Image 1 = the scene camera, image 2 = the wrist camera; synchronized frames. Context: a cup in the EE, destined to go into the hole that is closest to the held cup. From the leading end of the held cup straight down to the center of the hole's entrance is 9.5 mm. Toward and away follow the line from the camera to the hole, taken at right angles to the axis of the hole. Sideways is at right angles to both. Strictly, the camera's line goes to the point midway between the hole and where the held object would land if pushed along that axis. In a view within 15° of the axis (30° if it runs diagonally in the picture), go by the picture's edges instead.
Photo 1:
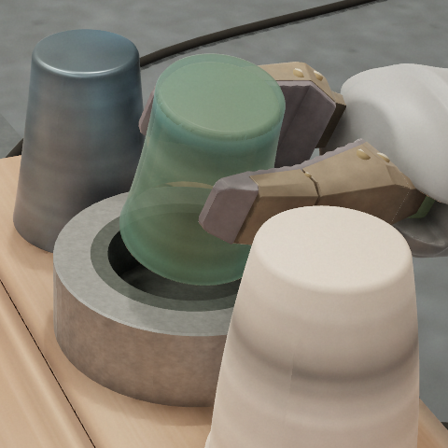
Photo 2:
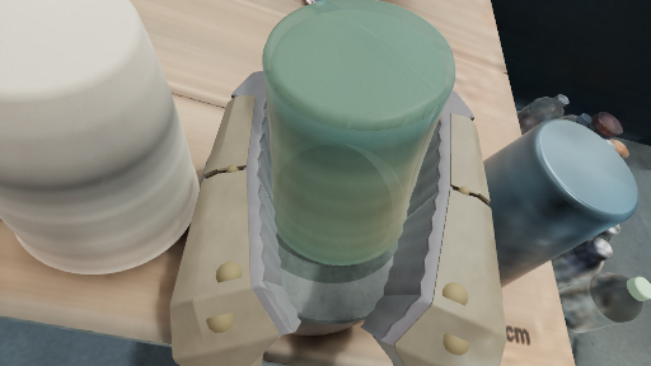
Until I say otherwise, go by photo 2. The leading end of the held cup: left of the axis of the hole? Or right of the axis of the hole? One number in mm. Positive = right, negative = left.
+5.6

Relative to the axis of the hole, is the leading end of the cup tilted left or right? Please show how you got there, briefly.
Leading end at (338,197)
50 mm back along its center line: (348,129)
If it were straight, that would be at (379,135)
The difference has a component of 29.4 px left
At about 2.7 px/mm, that's 29.4 / 2.7 = 10.9 mm
Its rear end leans asin(10.9 / 50) = 13° that way, so its leading end points right
Answer: right

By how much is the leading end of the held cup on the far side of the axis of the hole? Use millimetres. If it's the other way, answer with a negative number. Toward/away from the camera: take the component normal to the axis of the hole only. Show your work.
Photo 2: leading end at (338,197), hole at (326,195)
Photo 1: leading end at (193,230), hole at (187,254)
Let g be the gap along the axis, d the offset away from photo 2's camera, and s the offset to the right in photo 2
s ≈ 5.6 mm
In photo 2 it looks 2.5 mm out along the axis: 0.53 g + 0.85 d - 0.02 s = 2.5
In photo 1 it looks 11.1 mm out along the axis: 0.83 g - 0.04 d + 0.55 s = 11.1
Solving: g = 9.5 mm, d = -2.9 mm
Answer: -2.9
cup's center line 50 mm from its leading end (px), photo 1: (209,151)
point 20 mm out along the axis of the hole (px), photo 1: (189,218)
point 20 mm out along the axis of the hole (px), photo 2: (338,176)
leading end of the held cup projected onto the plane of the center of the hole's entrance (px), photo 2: (333,205)
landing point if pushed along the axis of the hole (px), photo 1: (192,248)

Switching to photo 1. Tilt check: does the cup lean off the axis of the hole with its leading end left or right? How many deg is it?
left, 6 degrees

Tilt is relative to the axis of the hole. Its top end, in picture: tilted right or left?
right
